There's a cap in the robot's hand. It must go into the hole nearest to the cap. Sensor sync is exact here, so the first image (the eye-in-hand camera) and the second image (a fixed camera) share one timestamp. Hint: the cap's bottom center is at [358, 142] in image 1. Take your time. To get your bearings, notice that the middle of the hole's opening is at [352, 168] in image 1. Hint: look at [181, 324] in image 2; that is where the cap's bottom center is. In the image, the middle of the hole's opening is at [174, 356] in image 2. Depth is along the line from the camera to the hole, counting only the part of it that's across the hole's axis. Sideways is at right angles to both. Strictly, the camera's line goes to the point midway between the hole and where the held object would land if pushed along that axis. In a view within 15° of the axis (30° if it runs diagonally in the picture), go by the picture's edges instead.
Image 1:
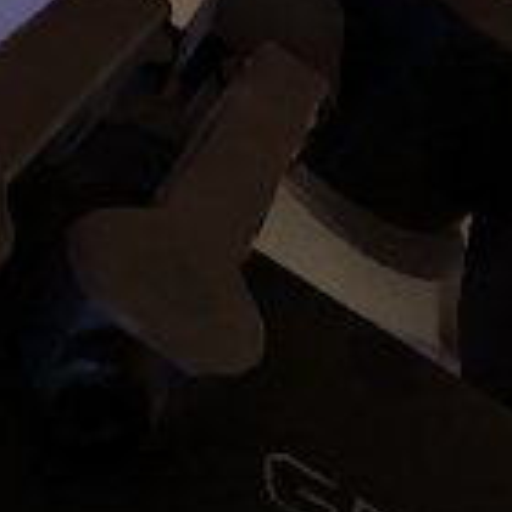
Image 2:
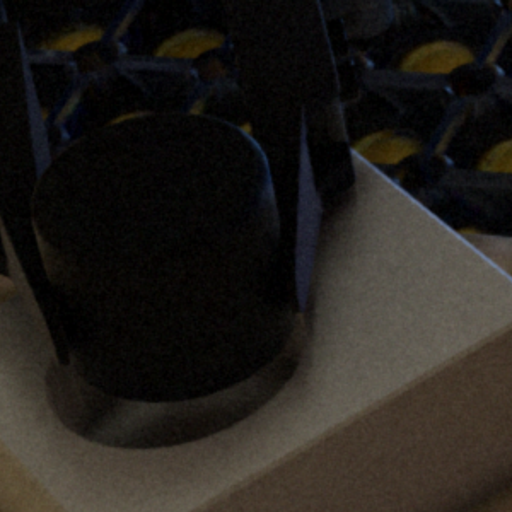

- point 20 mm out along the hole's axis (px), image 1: [459, 51]
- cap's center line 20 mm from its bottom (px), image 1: [459, 14]
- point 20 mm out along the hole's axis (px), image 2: [136, 240]
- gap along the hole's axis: 3.8 mm
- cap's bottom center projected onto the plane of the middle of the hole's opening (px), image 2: [188, 346]
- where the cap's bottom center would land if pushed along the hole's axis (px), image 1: [338, 164]

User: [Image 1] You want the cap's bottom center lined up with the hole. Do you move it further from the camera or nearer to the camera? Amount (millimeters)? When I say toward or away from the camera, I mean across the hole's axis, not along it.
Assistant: further, 1.9 mm

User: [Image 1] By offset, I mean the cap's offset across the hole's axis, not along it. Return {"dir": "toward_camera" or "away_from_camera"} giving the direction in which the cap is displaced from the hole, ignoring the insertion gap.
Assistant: {"dir": "toward_camera"}

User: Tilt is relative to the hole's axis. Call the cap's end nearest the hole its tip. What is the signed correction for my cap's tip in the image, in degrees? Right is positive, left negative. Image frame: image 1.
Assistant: -4°
